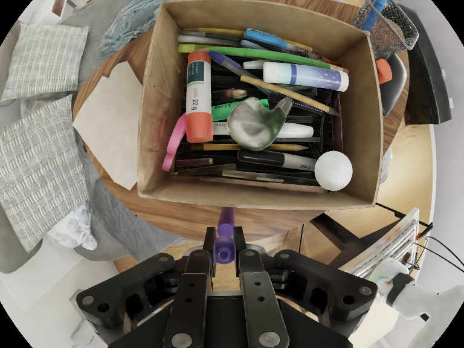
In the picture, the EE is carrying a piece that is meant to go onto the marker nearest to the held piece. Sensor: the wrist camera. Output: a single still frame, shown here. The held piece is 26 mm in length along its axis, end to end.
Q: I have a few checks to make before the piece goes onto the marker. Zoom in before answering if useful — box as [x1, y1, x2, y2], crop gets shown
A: [170, 190, 270, 290]
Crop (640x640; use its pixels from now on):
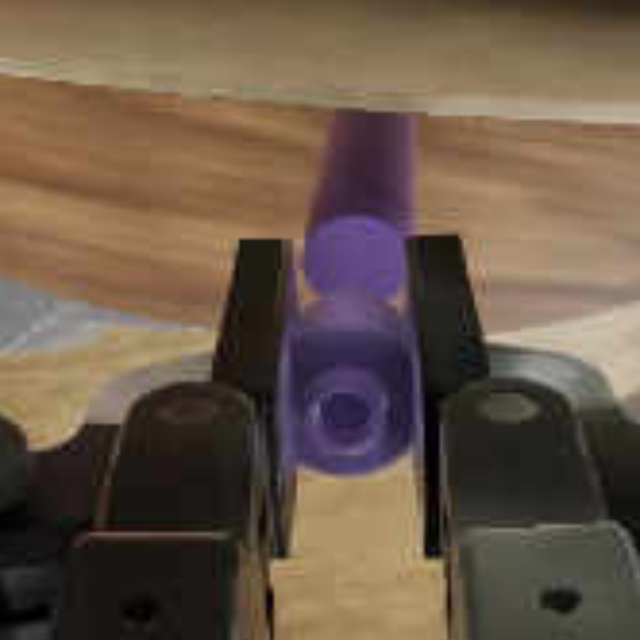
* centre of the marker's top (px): [356, 264]
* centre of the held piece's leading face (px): [351, 348]
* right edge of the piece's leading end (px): [414, 351]
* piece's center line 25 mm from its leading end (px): [347, 415]
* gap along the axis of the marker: 21.2 mm
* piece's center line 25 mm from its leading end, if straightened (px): [345, 455]
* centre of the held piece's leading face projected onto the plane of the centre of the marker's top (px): [355, 279]
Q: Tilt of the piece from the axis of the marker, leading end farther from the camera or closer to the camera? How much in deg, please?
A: farther, 11.4 deg
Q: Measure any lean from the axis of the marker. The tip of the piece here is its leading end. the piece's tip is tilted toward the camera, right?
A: no
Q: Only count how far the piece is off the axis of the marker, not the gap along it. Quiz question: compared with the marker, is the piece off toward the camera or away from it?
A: Away from it
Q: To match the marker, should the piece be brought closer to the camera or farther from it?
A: Closer
